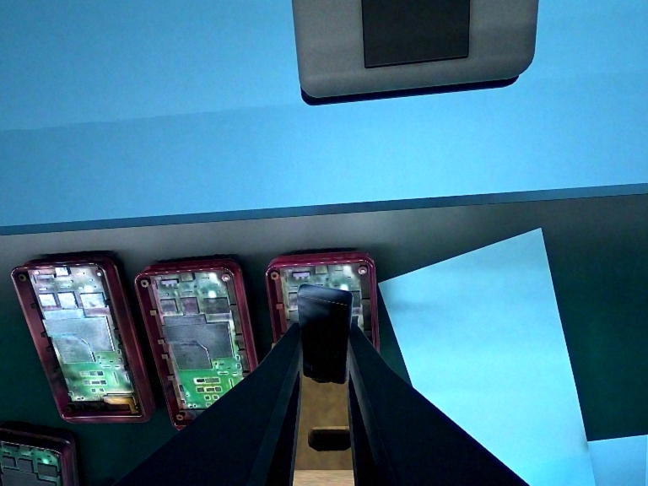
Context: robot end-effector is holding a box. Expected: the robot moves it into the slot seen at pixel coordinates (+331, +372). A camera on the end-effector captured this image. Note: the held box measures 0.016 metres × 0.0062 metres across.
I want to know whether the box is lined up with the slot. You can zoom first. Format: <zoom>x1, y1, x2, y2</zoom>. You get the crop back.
<zoom>250, 250, 480, 480</zoom>
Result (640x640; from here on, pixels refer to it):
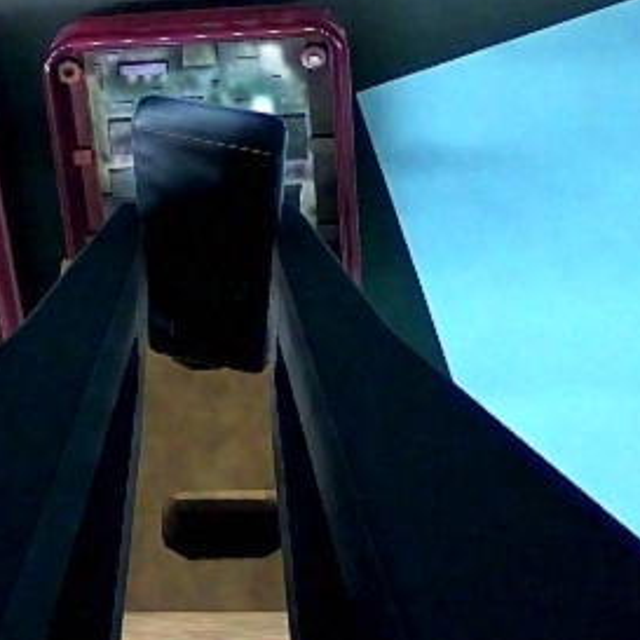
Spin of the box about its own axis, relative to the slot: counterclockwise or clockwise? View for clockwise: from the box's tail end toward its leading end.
clockwise
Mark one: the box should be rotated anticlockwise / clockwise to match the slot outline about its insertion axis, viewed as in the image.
anticlockwise
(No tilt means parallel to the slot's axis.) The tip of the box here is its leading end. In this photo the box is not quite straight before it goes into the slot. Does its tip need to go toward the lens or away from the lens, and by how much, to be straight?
Away from the lens, 4°
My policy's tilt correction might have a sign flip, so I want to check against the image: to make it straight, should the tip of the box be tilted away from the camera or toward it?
The tip should be tilted away from the camera.
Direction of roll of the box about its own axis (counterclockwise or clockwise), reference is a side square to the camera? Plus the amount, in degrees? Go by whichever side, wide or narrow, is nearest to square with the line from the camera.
clockwise, 13°
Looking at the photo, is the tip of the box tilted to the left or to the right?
To the left.
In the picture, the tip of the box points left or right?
left
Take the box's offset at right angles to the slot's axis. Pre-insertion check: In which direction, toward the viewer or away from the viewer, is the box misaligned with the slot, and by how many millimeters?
Toward the viewer, 12.7 mm
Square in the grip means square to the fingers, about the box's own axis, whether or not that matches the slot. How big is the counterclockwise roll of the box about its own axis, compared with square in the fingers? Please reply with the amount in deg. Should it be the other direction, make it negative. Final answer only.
-13
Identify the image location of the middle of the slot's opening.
[225, 342]
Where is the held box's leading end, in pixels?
[208, 349]
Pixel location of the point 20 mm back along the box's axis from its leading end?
[208, 263]
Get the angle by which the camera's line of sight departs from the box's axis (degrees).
28°
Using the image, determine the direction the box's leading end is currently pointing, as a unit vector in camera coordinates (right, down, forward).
[0.00, 0.76, 0.65]
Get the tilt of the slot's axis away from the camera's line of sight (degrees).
24°
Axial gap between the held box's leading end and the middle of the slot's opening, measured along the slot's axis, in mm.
28.3 mm
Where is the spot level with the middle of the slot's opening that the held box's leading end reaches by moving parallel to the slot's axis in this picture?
[230, 425]
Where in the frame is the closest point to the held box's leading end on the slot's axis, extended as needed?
[204, 259]
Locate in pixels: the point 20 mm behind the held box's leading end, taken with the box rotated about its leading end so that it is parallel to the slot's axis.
[188, 279]
